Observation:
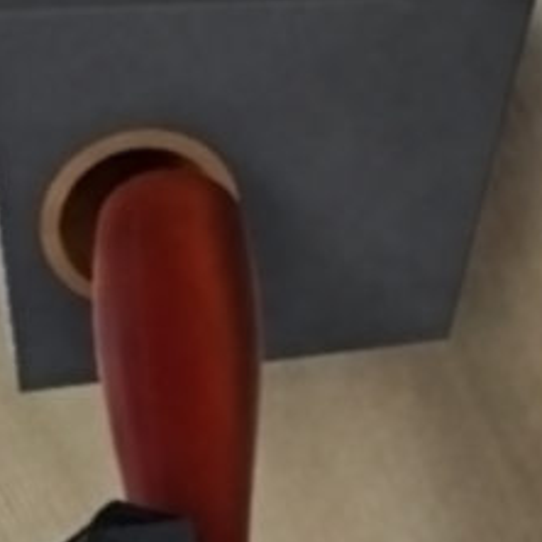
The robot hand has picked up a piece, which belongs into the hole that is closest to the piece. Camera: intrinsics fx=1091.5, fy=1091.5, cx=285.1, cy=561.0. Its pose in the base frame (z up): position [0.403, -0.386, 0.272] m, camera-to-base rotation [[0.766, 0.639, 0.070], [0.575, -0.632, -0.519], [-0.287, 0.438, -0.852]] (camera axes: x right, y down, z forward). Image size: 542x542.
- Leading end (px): [171, 226]
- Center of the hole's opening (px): [142, 224]
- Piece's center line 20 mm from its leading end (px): [179, 349]
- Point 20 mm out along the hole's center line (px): [178, 321]
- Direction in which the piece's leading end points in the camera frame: [-0.10, -0.85, 0.52]
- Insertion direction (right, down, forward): [-0.29, -0.75, 0.59]
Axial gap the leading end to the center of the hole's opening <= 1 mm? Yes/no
No
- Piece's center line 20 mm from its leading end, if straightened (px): [213, 328]
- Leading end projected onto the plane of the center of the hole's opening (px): [159, 193]
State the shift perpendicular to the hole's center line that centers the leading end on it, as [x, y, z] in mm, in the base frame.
[0.3, -4.7, -0.2]
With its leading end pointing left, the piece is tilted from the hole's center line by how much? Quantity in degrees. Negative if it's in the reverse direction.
-12.4
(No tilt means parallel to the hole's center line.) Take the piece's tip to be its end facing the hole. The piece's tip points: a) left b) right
b
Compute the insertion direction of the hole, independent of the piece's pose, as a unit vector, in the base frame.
[-0.66, 0.00, -0.75]
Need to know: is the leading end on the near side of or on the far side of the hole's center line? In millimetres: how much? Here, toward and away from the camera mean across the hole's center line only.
3 mm to the near side
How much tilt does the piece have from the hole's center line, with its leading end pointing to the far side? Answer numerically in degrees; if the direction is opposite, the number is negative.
-4.6
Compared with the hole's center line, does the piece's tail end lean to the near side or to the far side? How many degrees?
4.6° to the far side
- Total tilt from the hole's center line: 13.2°
